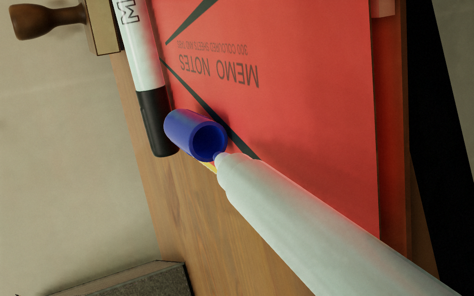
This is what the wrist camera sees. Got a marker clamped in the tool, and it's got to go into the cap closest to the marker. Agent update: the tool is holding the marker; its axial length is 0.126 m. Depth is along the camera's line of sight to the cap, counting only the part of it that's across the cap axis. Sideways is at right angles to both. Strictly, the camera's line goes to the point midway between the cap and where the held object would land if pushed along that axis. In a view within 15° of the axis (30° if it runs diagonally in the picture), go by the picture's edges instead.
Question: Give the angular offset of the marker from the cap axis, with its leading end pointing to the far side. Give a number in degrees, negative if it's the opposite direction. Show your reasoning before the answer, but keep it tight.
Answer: If it were straight, the marker would be seen about 27° from end-on
It's seen about 24° from end-on
Its rear end leans 27 - 24 = 3° to the near side, so its leading end points to the far side
Answer: 3
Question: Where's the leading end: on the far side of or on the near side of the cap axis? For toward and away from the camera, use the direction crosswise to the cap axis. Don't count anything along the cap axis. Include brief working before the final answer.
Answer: Leading end at x=217, y=156, cap at x=208, y=142
Gap along the axis ≈ 15.7 mm
Pushed straight in, it lands at x=200, y=145
Its miss has a component of 4.7 px to the near side
Scale that way ≈ 2.56 px/mm
Offset = 4.7 / 2.56 = 1.8 mm
Answer: near side
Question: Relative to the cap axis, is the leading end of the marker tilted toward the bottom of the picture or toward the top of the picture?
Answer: up
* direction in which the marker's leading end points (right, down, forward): [-0.34, -0.24, 0.91]
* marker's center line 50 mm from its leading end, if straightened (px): x=300, y=208
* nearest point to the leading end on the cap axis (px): x=226, y=152
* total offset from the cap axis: 3.2 mm
